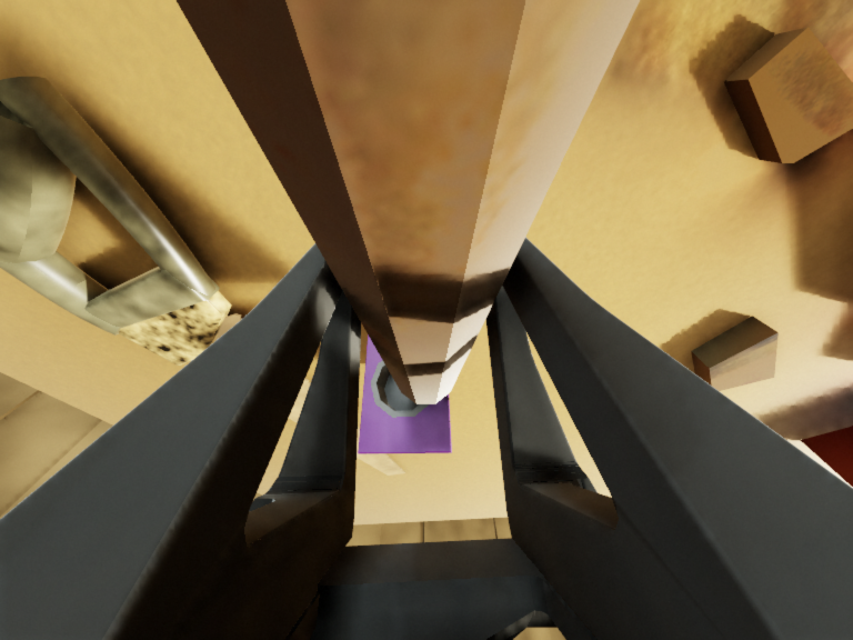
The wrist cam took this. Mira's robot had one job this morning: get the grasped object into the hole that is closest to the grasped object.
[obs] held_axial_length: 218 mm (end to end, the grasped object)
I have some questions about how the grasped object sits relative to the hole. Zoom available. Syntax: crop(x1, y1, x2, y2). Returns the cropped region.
crop(320, 230, 540, 450)
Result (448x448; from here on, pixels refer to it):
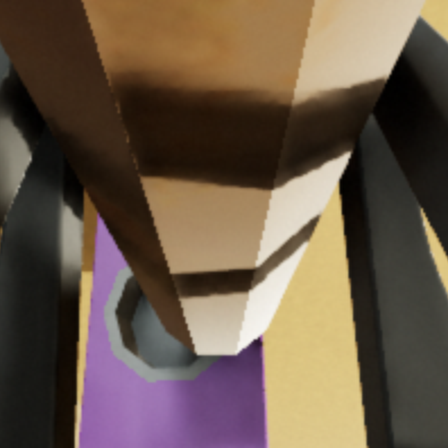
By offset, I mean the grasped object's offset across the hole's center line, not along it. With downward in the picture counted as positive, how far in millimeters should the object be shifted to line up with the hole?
+1.2 mm
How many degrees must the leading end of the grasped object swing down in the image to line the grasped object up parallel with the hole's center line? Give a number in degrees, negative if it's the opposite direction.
-0.8
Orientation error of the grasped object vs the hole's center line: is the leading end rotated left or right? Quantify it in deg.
4.6 deg left
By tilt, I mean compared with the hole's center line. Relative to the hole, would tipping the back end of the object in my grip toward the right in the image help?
No
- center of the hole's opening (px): (170, 310)
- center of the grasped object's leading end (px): (215, 296)
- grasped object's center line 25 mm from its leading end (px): (214, 274)
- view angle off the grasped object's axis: 12.8 deg
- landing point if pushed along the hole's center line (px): (219, 305)
